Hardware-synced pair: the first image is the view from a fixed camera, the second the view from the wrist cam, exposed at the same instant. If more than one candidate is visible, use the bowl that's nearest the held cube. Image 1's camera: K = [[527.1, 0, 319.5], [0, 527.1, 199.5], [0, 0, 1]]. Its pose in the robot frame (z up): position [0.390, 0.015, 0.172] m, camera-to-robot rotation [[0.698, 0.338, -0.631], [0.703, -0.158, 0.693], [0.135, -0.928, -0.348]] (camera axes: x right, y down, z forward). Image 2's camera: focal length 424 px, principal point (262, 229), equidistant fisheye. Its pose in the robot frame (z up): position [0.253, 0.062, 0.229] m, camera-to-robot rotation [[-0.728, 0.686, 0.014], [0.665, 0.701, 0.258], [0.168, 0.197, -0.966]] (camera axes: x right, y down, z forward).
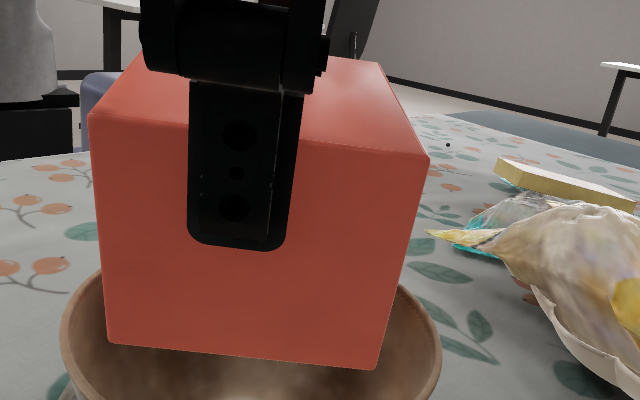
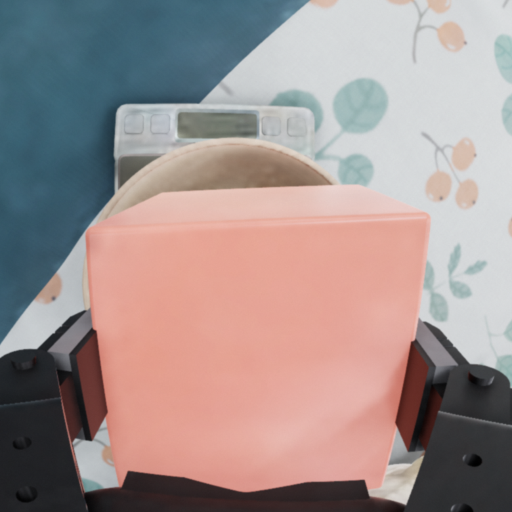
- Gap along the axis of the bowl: 7.6 mm
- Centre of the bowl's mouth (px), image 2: (232, 294)
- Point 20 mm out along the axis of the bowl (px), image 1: (266, 256)

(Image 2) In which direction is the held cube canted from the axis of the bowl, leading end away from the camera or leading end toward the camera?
Away
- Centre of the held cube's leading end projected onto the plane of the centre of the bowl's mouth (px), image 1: (248, 296)

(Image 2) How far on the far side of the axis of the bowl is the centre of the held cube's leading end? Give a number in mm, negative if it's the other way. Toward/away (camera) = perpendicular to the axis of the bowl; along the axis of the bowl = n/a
-1.6

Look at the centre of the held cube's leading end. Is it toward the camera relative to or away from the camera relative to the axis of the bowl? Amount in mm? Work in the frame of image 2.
Toward, 1.6 mm
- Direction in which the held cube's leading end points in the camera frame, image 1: [-0.13, 0.85, 0.50]
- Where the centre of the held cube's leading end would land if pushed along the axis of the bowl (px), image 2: (253, 282)
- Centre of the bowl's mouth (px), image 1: (259, 311)
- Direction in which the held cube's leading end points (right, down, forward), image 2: [0.00, -0.19, 0.98]
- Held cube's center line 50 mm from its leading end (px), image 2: (253, 352)
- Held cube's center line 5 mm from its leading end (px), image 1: (251, 264)
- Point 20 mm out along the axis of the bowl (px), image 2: (238, 314)

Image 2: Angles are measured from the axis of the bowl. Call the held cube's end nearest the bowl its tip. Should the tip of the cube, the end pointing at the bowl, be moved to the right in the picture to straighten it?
No

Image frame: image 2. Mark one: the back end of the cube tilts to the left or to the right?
left
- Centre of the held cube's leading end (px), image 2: (256, 288)
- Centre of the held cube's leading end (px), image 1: (250, 276)
